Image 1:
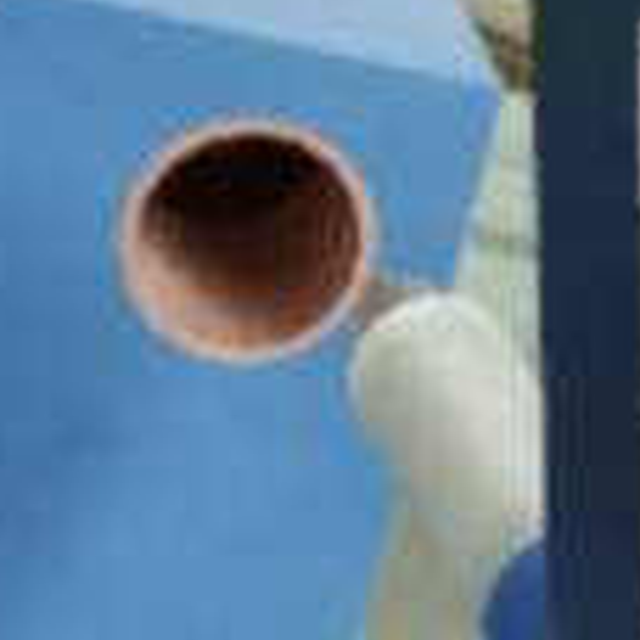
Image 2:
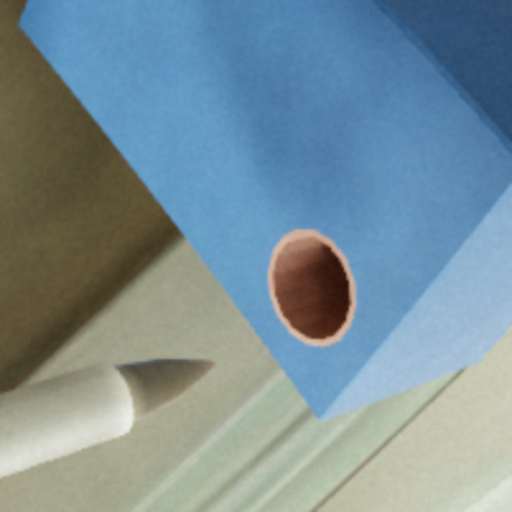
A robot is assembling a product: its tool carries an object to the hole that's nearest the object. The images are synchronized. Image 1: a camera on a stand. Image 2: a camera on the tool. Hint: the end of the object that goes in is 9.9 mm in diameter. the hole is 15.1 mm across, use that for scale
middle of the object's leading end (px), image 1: [373, 279]
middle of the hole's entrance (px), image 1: [248, 241]
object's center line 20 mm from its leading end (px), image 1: [442, 392]
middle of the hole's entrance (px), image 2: [310, 288]
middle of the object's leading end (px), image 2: [213, 364]
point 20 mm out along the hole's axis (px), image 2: [213, 315]
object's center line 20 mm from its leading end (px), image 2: [92, 404]
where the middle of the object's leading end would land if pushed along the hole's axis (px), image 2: [308, 335]
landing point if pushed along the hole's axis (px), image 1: [347, 200]
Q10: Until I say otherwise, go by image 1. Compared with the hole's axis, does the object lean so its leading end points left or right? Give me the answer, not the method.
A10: left
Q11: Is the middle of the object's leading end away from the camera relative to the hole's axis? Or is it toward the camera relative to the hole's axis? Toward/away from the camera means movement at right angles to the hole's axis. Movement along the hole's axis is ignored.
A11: toward
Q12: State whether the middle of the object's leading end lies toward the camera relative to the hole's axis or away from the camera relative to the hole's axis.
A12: toward
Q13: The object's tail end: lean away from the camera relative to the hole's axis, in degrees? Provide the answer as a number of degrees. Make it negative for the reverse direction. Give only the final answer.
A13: 6
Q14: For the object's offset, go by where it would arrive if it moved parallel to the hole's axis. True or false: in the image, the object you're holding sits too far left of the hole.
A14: False
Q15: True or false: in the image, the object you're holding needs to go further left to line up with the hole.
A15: True
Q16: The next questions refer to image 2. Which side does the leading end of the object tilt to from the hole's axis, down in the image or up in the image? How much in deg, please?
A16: up, 1°
